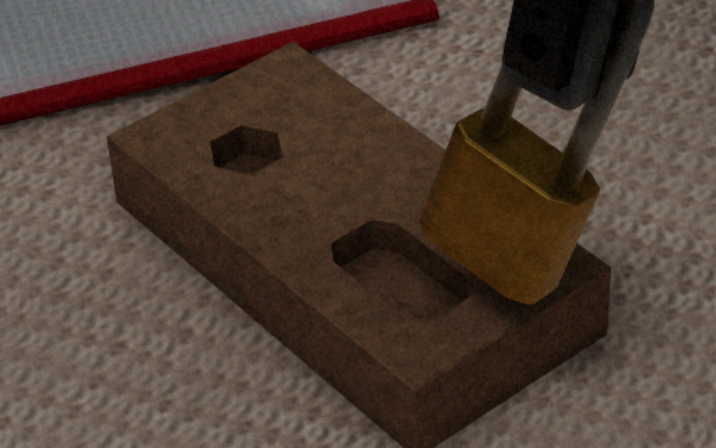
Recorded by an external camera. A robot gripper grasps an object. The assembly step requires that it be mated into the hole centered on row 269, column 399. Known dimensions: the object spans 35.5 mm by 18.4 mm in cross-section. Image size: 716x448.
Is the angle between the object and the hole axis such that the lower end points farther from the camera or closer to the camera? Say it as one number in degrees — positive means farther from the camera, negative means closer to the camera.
-2.6
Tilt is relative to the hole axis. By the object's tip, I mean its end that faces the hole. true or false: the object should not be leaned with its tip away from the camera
false
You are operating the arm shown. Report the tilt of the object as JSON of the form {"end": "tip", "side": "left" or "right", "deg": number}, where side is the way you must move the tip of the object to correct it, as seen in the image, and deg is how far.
{"end": "tip", "side": "right", "deg": 17.4}
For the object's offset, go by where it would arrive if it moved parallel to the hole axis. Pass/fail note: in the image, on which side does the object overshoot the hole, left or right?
Right
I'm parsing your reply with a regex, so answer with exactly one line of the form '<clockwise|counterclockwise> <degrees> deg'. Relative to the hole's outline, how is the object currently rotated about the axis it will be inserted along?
counterclockwise 10.9 deg
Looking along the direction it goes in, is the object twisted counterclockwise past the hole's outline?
Yes.
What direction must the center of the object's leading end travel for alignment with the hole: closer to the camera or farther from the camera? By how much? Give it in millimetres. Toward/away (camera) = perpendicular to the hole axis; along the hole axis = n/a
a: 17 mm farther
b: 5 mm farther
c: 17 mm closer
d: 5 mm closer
a
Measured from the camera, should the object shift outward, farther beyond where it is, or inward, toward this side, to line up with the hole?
Outward
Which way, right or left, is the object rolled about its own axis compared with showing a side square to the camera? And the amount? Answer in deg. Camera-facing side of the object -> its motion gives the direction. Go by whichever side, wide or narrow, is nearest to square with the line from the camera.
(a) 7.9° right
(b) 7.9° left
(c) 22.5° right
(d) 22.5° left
d
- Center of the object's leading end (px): (486, 255)
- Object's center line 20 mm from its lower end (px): (513, 192)
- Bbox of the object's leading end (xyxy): [418, 207, 556, 306]
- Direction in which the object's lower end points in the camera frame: [-0.27, 0.75, 0.61]
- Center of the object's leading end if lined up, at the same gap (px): (397, 209)
